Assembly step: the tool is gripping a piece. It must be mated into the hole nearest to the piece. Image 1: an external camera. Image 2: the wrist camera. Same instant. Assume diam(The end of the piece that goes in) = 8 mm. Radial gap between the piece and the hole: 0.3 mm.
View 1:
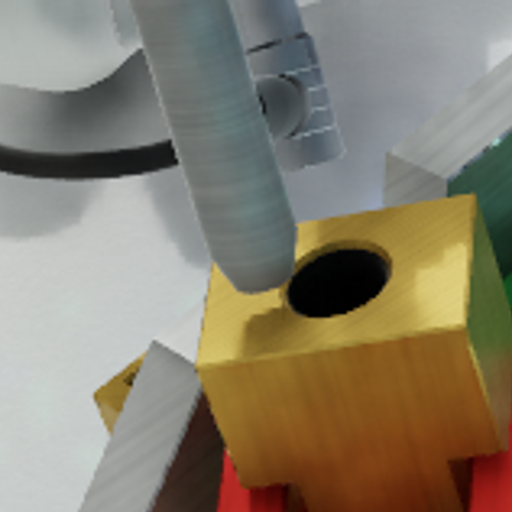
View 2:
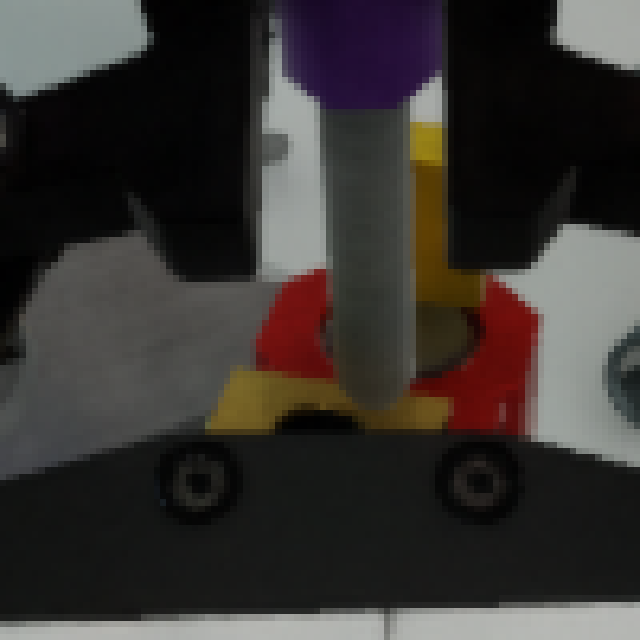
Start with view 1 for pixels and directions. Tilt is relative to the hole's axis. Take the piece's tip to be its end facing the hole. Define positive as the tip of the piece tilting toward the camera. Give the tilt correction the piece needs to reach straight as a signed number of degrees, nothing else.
-20
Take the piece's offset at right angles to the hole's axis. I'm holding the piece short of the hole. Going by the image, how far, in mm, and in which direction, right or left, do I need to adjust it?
5.8 mm, right
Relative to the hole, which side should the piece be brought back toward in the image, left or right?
Right
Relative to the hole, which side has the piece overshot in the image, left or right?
Left
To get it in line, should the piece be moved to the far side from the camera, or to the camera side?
To the far side from the camera, 2.0 mm.
